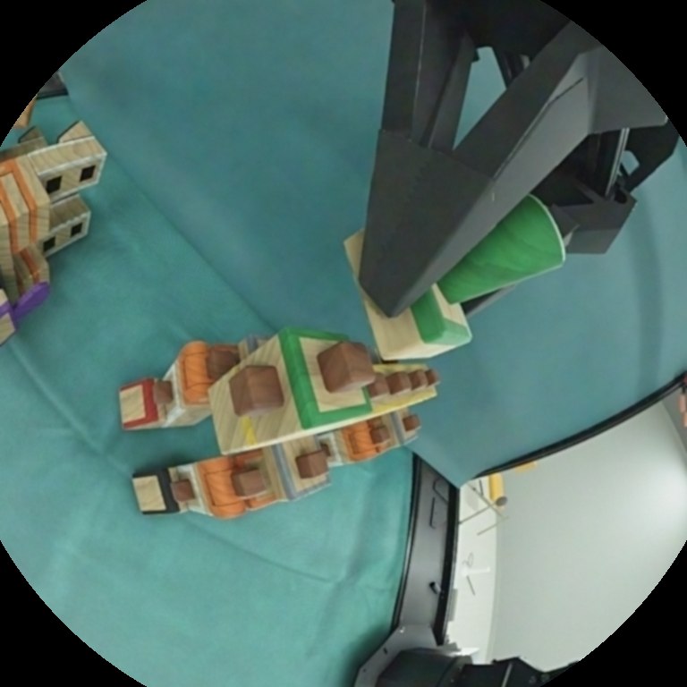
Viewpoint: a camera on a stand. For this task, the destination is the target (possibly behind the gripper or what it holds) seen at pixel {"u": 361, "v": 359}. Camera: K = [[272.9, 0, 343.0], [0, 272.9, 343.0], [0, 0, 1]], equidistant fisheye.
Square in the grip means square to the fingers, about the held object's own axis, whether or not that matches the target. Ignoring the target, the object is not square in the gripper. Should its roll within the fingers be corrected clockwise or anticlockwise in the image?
Clockwise
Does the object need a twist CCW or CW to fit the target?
It needs a 2° twist CW.
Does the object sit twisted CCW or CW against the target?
It sits twisted 2° CCW.
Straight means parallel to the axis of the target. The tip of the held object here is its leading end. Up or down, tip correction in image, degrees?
Down 4°
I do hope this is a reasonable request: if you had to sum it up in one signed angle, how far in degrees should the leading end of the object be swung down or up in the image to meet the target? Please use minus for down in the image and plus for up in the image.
-4°
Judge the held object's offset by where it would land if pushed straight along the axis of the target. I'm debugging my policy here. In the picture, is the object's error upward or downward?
Upward
